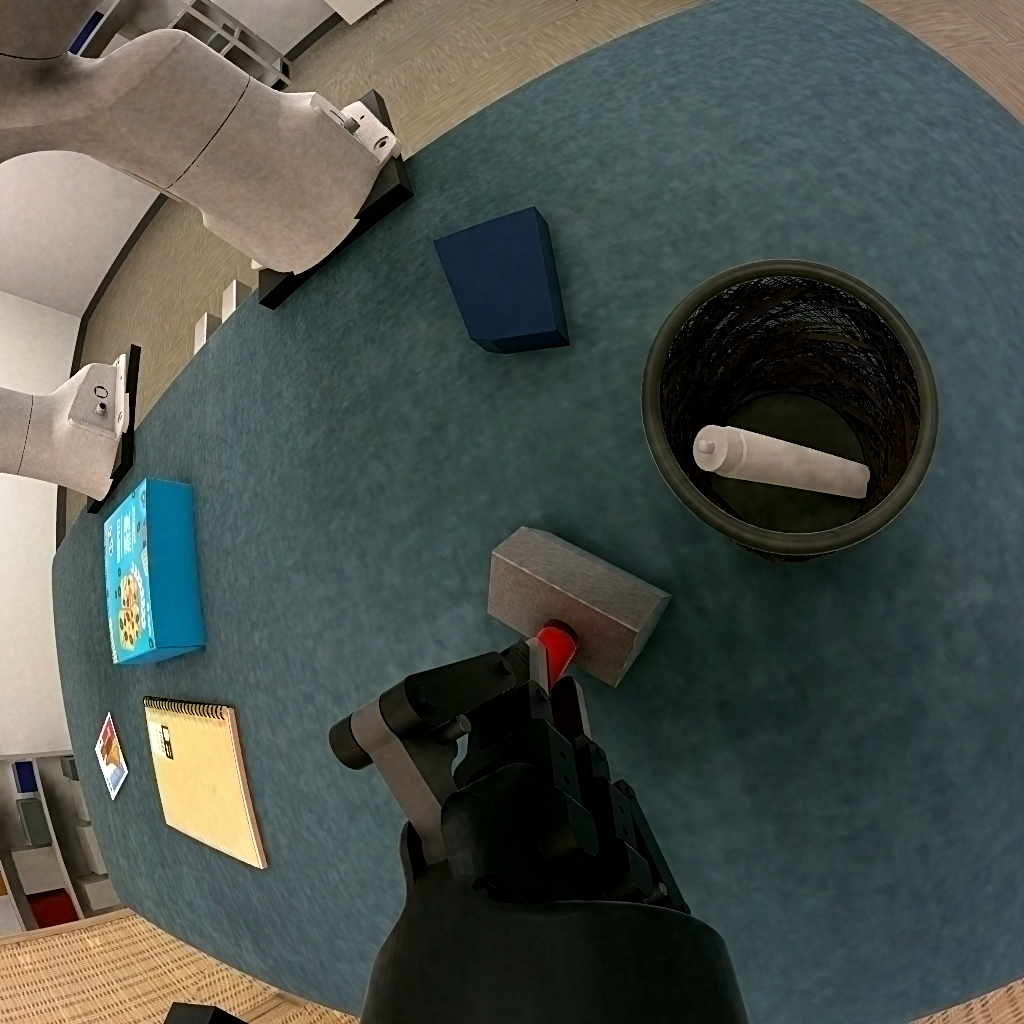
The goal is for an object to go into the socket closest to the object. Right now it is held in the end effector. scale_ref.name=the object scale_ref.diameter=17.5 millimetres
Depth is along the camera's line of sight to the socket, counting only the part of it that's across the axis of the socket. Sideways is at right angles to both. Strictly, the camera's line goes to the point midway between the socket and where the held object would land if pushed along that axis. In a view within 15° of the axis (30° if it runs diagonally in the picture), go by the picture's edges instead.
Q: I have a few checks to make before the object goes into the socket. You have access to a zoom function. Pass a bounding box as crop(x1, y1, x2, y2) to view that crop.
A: crop(510, 590, 610, 690)
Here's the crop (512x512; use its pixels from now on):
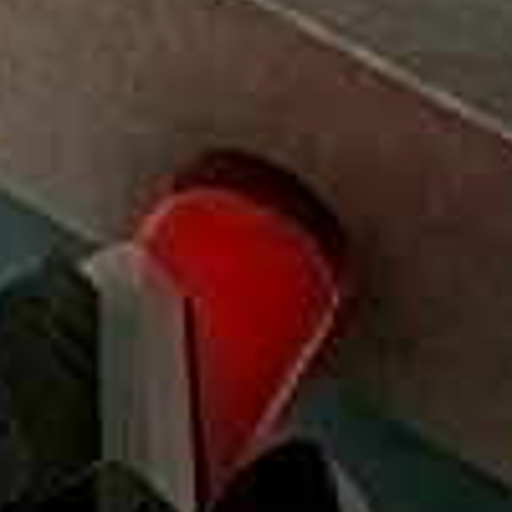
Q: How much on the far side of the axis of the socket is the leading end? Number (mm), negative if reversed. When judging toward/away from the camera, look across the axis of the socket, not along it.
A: 1.7
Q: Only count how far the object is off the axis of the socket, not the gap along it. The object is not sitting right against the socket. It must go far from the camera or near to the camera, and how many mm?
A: Near to the camera, by 1.7 mm.
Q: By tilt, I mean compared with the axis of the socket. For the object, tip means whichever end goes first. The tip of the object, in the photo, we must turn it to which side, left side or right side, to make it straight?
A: right
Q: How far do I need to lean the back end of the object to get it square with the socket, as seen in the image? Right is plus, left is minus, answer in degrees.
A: -6°
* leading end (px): (246, 260)
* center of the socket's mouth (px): (262, 233)
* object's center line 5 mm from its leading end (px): (220, 300)
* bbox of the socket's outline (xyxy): [172, 147, 354, 316]
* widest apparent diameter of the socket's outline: 213 px
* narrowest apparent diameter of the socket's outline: 128 px
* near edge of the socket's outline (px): (306, 182)
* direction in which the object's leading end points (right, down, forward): [0.49, -0.50, 0.71]
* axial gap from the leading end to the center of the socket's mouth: 2.0 mm
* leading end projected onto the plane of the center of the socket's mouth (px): (259, 246)
